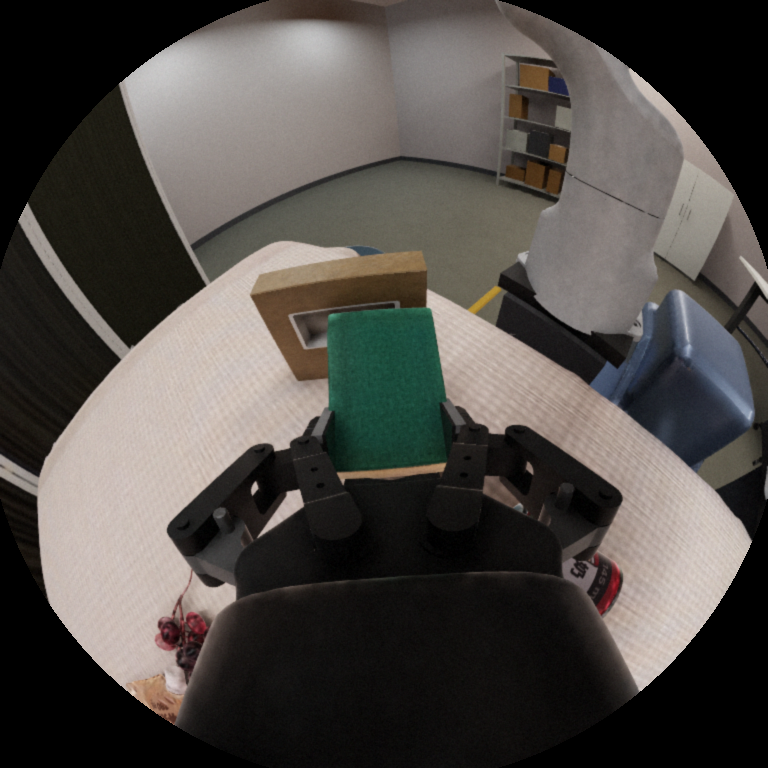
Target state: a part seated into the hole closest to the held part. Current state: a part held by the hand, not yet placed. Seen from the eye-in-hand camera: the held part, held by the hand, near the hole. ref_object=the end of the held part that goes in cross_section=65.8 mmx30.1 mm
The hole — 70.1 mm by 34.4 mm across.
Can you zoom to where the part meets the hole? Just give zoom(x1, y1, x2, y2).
zoom(240, 250, 520, 530)
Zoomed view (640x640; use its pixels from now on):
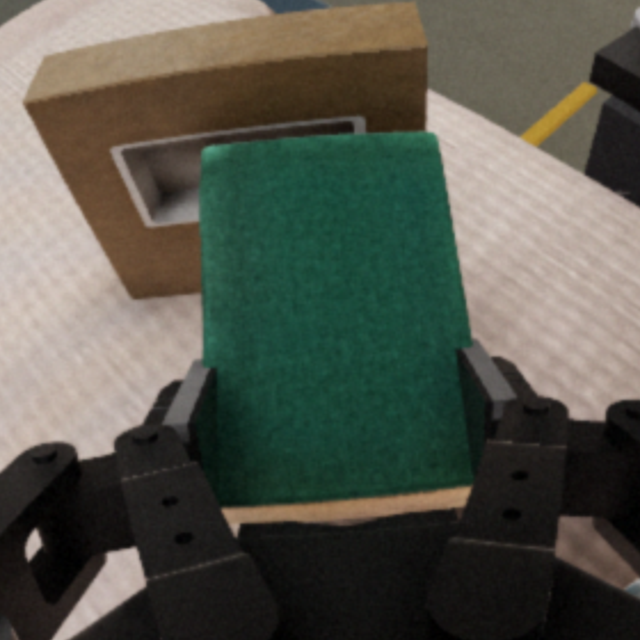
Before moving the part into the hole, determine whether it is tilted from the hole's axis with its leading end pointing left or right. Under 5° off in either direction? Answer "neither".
neither
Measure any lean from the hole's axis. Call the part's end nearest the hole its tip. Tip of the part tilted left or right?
Left
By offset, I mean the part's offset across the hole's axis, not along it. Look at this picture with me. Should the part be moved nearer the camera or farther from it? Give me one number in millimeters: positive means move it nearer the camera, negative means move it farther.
-8 mm
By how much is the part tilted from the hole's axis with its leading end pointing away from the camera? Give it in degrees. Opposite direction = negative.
-9
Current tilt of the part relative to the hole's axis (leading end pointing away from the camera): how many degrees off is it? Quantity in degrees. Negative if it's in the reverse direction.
-9
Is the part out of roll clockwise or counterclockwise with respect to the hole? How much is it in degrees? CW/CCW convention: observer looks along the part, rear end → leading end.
clockwise, 3°
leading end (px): [320, 165]
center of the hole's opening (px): [244, 175]
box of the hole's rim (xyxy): [119, 120, 361, 224]
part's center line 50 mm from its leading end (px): [332, 321]
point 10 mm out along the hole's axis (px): [242, 198]
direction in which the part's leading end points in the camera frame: [-0.07, -0.91, 0.41]
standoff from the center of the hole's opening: 3 mm
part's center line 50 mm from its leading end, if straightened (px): [327, 306]
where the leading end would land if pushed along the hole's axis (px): [320, 157]
